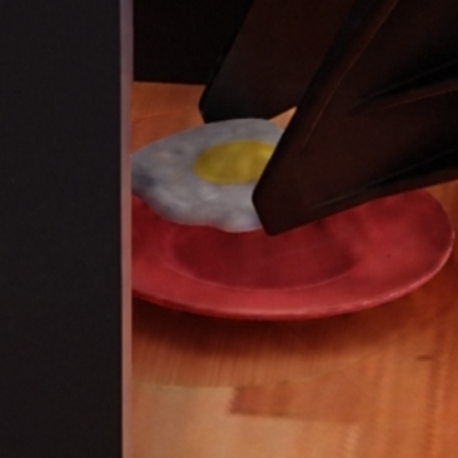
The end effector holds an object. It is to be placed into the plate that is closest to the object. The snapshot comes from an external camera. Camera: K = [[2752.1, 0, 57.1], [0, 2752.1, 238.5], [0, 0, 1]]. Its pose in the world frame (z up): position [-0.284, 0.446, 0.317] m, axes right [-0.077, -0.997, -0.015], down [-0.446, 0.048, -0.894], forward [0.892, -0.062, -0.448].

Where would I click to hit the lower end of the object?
(240, 185)

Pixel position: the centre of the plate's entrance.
(261, 222)

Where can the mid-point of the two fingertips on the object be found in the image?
(231, 168)

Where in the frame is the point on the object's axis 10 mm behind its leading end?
(238, 149)

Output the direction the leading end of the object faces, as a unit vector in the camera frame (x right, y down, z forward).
[0.09, 0.89, 0.45]

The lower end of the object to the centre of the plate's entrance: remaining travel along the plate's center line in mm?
10 mm

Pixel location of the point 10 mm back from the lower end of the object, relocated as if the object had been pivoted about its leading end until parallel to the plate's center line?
(241, 148)

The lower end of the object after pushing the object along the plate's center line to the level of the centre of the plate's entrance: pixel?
(240, 223)

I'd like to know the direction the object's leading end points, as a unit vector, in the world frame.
[0.00, -0.08, -1.00]

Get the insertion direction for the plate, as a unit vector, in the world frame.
[0.00, 0.00, -1.00]

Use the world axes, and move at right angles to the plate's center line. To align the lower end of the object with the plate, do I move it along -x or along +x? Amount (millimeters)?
0 mm

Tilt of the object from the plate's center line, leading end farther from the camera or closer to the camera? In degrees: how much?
farther, 1 degree

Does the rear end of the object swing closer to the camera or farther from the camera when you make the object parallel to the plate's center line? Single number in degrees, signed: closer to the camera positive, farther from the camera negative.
-1

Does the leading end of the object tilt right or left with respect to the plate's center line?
right
